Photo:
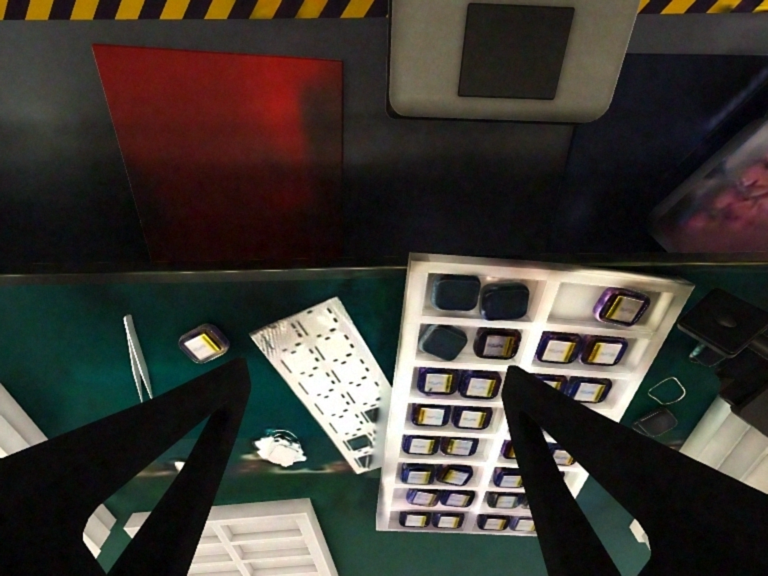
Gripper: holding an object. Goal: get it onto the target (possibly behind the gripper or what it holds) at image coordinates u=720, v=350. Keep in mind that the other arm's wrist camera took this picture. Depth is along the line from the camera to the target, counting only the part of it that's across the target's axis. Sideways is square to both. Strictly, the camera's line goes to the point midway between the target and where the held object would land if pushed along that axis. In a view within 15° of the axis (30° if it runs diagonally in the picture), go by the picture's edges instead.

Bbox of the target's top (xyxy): [694, 329, 746, 369]
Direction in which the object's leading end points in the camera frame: [0.03, -0.29, 0.96]
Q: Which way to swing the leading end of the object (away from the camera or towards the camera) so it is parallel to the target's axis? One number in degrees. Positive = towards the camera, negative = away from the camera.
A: 7
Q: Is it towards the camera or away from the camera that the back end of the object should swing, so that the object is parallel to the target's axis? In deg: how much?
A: 7° away
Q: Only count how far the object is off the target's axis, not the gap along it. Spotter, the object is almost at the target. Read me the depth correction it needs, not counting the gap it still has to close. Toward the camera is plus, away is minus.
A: -6.5 mm
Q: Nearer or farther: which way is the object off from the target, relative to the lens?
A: Nearer
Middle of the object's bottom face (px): (740, 365)
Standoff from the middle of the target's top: 29.2 mm
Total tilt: 10°
